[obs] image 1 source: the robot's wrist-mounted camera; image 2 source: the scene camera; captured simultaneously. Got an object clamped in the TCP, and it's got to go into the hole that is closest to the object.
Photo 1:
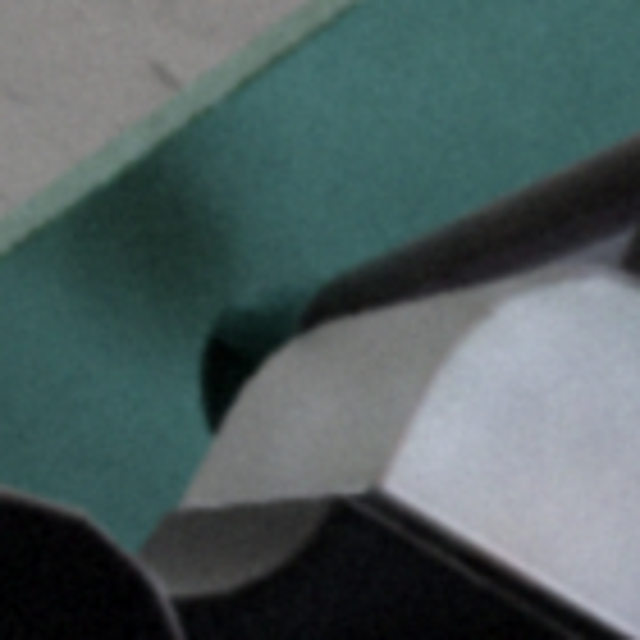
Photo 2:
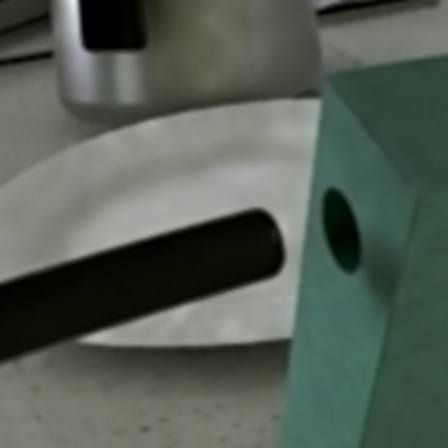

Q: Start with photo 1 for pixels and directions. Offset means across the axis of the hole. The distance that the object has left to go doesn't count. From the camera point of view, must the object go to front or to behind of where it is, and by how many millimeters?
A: To behind, 2.3 mm
